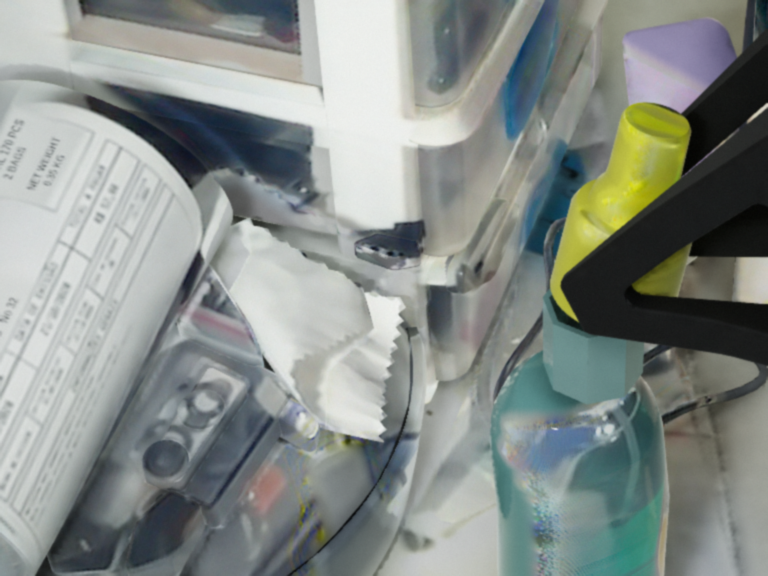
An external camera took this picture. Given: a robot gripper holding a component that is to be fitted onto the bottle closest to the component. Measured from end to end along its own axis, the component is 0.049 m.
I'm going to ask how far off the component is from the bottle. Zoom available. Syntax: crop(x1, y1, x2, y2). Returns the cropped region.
crop(430, 100, 760, 430)
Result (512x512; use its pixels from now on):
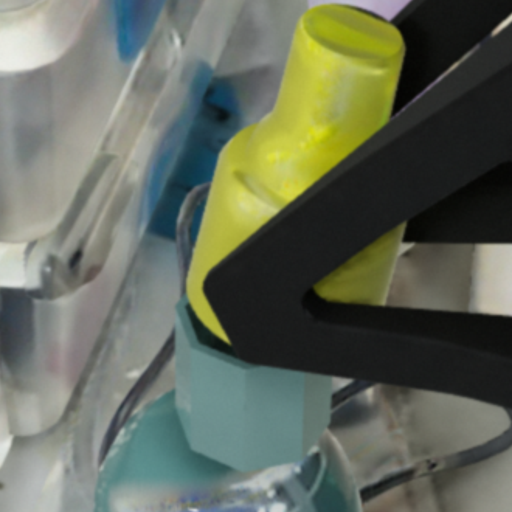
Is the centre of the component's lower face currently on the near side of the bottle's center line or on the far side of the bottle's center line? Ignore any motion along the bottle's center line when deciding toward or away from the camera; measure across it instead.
Near side
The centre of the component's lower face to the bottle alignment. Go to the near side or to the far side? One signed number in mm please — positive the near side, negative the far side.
-2
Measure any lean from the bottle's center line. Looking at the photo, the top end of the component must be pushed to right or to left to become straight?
left
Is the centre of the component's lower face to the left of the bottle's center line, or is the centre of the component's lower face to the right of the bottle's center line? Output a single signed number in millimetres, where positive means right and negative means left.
+4
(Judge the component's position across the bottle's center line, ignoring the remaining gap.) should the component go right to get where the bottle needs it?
no
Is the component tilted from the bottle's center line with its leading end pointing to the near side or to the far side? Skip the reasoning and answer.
Near side
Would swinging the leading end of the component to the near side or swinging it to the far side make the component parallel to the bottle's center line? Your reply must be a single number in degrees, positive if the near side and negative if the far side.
-8
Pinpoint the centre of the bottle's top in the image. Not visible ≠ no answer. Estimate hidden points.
(254, 312)
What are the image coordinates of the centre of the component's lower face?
(281, 308)
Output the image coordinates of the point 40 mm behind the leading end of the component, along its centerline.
(340, 84)
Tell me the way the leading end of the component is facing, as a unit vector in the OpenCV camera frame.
[-0.15, 0.79, 0.59]
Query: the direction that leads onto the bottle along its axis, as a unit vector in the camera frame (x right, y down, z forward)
[0.06, 0.72, 0.70]
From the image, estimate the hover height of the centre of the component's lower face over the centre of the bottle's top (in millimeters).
3 mm
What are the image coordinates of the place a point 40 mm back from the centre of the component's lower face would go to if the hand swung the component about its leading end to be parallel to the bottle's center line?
(286, 103)
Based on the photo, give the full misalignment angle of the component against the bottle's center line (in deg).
14°
